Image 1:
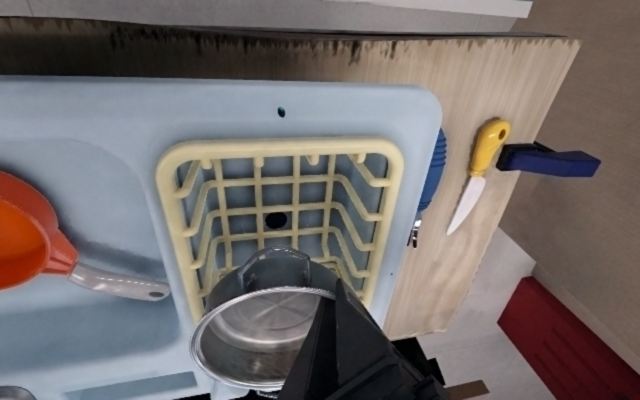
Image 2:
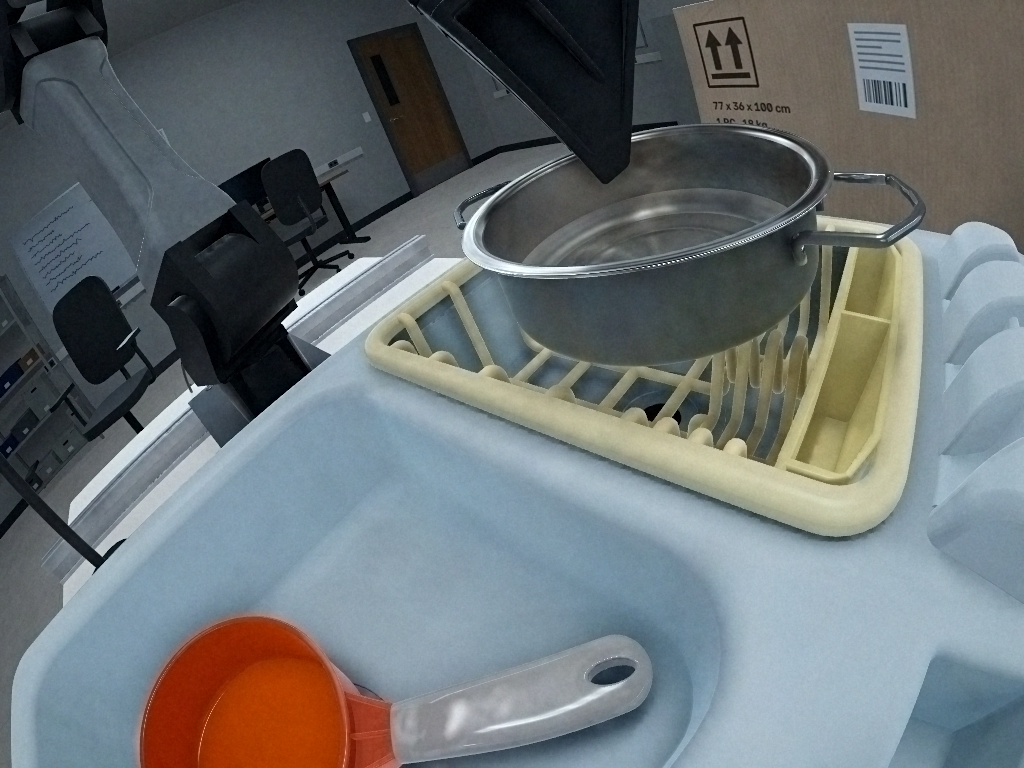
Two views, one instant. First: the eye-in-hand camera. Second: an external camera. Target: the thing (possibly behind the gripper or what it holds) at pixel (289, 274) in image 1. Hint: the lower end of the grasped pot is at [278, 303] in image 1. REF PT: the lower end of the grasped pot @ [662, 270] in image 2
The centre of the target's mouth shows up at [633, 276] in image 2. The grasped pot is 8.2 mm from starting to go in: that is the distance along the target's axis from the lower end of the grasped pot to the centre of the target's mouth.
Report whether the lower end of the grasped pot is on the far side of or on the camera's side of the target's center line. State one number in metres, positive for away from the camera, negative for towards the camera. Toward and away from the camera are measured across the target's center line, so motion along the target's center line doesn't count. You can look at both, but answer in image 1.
0.0159
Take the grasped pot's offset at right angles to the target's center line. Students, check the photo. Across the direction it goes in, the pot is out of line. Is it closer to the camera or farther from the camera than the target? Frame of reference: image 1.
Farther
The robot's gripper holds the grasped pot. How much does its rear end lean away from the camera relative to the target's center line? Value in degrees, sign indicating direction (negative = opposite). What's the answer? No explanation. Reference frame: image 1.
0
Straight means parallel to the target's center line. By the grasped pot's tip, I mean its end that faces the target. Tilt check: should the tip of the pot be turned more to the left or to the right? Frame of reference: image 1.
left
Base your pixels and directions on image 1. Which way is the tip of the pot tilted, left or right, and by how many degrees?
Right, 4 degrees
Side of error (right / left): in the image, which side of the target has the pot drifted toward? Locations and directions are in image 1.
Left
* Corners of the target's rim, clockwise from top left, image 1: [165, 159], [399, 151], [358, 338], [211, 362]
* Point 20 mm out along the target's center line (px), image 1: [294, 298]
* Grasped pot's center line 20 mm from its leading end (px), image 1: [280, 329]
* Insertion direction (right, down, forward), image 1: [-0.21, -0.54, 0.81]
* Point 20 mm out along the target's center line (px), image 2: [620, 221]
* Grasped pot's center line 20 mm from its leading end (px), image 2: [648, 208]
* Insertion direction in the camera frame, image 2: [0.32, 0.76, 0.57]
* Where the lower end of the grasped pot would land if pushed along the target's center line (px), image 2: [666, 294]
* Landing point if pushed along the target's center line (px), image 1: [277, 293]
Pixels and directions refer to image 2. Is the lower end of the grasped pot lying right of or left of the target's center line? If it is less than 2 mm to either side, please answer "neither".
Right
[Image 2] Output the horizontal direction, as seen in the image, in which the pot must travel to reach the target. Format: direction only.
left
